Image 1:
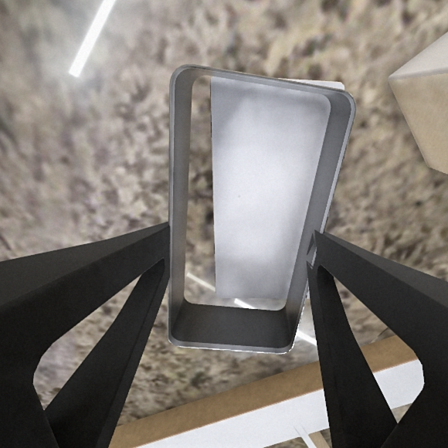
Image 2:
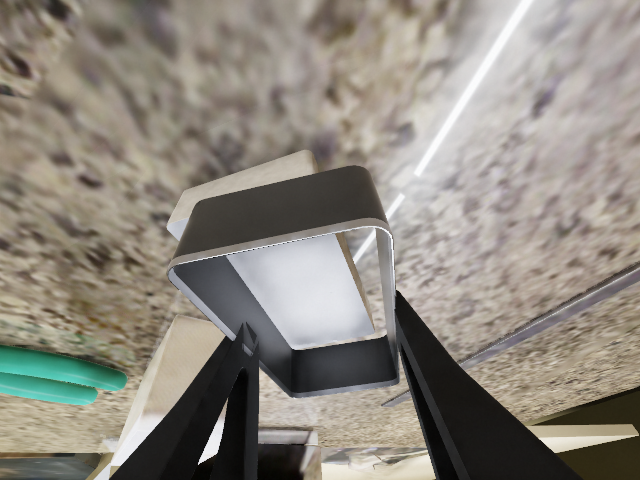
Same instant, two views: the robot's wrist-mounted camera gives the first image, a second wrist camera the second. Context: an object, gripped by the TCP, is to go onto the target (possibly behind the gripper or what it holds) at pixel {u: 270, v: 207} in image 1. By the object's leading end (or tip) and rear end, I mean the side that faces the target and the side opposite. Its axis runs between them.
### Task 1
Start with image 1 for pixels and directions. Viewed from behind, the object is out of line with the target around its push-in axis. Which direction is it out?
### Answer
Clockwise
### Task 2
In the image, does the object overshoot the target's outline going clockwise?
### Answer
Yes.
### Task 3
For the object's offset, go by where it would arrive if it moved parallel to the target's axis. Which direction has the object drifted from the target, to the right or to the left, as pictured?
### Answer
It has drifted to the left.
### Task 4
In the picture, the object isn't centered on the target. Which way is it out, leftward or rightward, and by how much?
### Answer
Leftward, 10 mm
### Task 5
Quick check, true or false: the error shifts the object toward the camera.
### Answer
False
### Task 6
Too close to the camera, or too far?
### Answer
Too far.
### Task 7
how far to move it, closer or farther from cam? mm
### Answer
closer, 2 mm
